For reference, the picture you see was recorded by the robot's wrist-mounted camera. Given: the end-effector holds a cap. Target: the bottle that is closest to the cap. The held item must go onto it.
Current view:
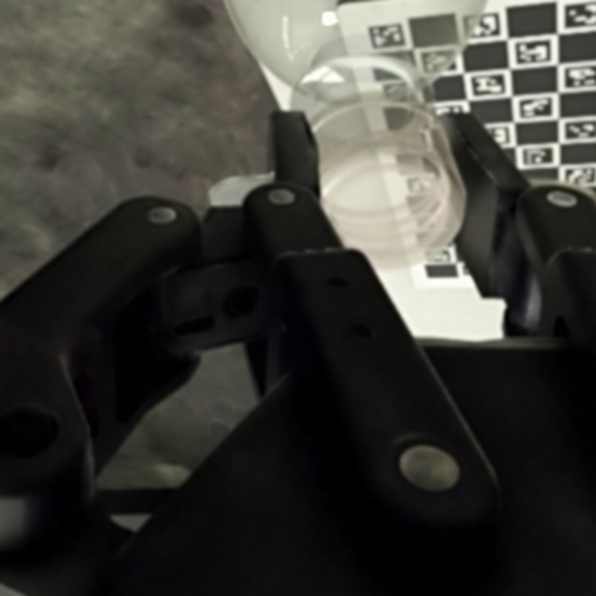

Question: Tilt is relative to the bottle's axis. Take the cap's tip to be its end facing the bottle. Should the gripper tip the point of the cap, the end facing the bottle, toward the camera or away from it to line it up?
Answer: Toward the camera

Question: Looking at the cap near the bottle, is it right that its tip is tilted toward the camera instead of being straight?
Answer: No

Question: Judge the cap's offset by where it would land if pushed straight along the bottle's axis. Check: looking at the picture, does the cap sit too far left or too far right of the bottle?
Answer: Too far right

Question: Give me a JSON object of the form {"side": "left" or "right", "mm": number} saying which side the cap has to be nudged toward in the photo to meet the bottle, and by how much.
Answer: {"side": "left", "mm": 2}

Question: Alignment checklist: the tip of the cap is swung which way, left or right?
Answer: left

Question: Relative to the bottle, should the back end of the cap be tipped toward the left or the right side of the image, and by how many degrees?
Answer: Toward the left side, 6.1 degrees

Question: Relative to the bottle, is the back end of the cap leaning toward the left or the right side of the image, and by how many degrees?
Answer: Toward the right side, 6.1 degrees
